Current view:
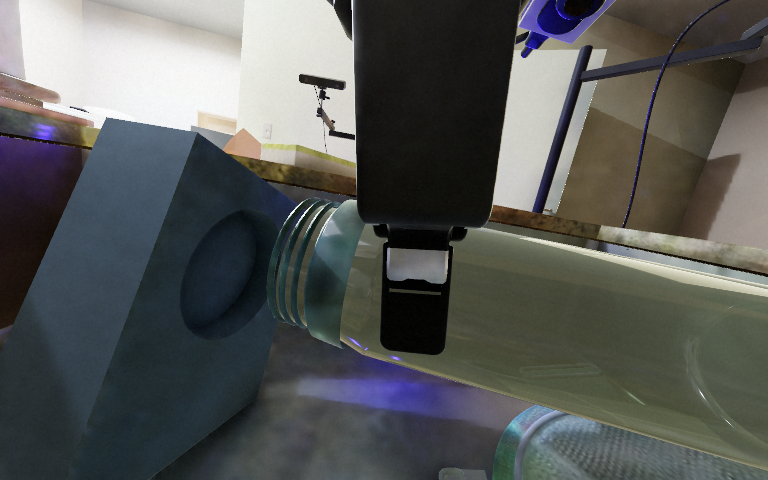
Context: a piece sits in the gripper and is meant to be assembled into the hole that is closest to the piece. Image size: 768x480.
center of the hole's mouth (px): (243, 272)
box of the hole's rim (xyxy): [180, 209, 281, 339]
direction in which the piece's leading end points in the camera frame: [-0.97, -0.21, 0.13]
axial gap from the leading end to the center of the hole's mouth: 30.3 mm
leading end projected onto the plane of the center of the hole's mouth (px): (251, 246)
